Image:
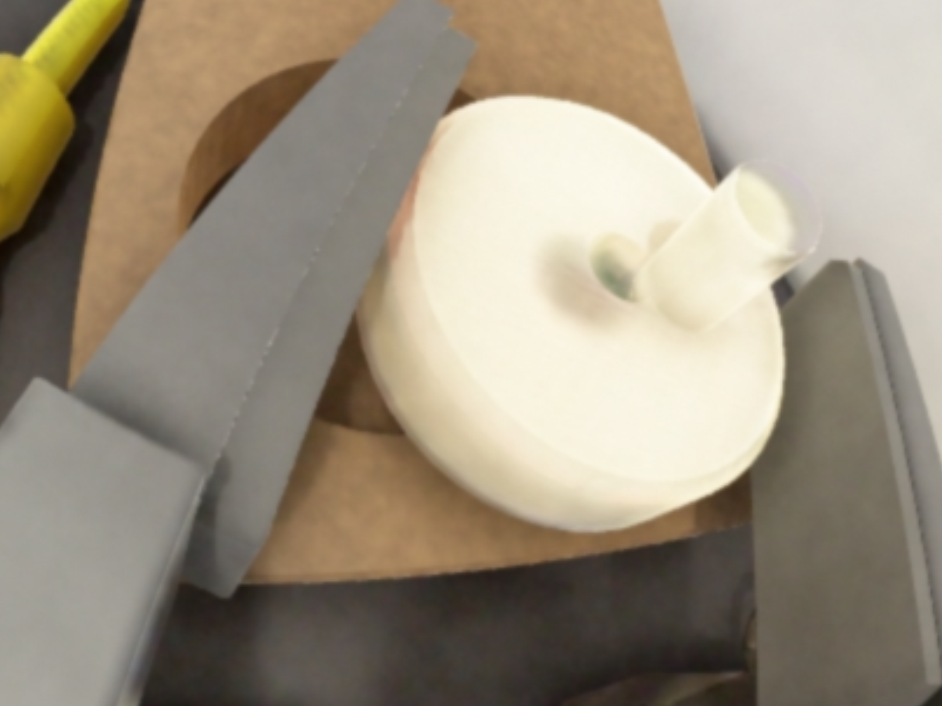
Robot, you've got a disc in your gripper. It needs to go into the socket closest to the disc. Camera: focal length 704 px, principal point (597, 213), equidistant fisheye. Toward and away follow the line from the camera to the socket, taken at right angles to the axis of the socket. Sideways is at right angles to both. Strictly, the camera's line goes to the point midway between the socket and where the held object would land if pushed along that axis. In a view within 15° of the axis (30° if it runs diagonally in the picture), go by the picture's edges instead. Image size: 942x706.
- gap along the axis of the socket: 3 mm
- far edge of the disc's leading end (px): (627, 220)
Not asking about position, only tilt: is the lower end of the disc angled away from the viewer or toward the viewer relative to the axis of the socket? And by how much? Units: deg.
6 degrees toward
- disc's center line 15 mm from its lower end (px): (641, 249)
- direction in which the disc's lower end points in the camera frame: [-0.53, 0.55, 0.64]
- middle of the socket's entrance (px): (389, 223)
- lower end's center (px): (554, 329)
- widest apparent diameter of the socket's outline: 415 px
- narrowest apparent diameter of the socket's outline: 356 px
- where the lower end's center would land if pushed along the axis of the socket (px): (539, 340)
